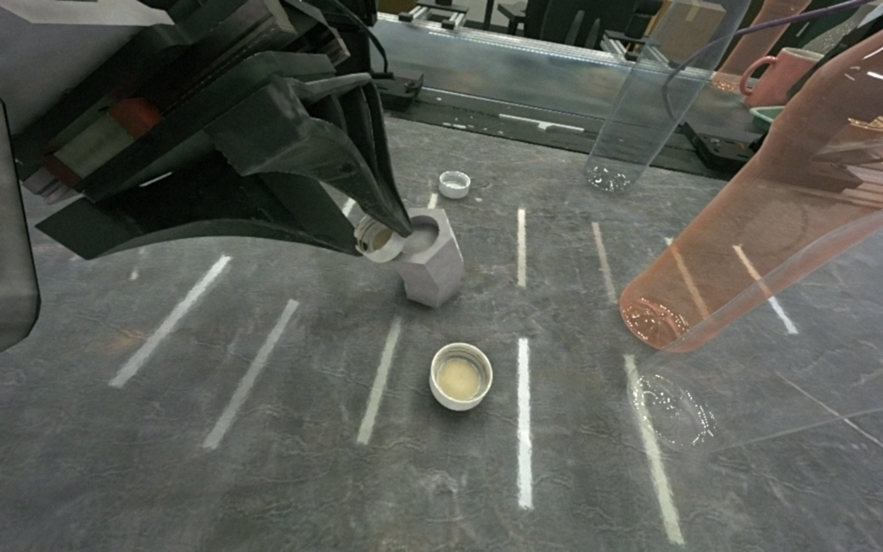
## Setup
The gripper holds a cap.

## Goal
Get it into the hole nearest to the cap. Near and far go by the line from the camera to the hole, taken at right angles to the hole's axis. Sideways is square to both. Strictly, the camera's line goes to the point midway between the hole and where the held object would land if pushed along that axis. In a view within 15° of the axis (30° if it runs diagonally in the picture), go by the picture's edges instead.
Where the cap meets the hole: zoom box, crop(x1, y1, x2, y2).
crop(300, 190, 460, 350)
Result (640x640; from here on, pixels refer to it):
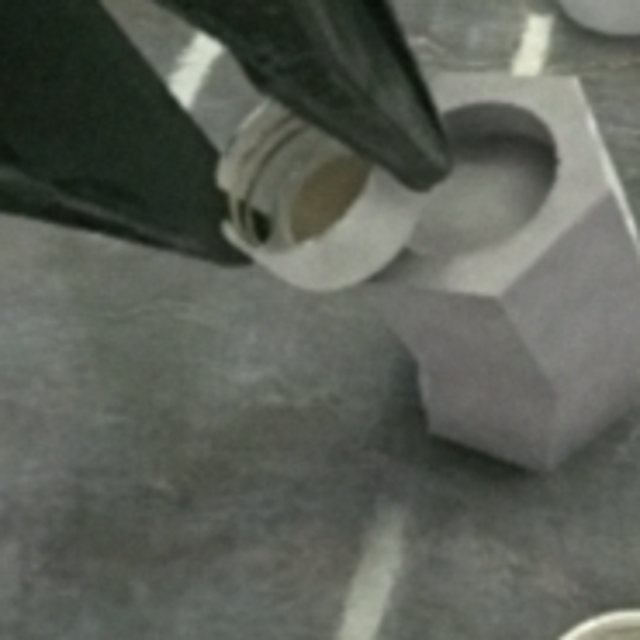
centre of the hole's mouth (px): (467, 176)
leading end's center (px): (345, 210)
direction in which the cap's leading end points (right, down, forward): [0.37, 0.37, 0.85]
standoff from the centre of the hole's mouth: 3.4 mm
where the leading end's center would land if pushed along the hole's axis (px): (354, 222)
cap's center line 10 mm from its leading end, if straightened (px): (317, 172)

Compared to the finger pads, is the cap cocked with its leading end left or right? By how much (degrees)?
0°

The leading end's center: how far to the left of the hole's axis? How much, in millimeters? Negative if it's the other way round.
19.0

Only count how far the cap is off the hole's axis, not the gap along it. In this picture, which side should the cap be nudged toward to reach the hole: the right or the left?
It should be nudged toward the right.

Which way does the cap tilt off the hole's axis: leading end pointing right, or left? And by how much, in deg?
right, 8°

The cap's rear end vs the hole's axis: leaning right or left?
left

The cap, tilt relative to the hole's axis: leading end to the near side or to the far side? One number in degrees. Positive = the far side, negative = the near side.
2
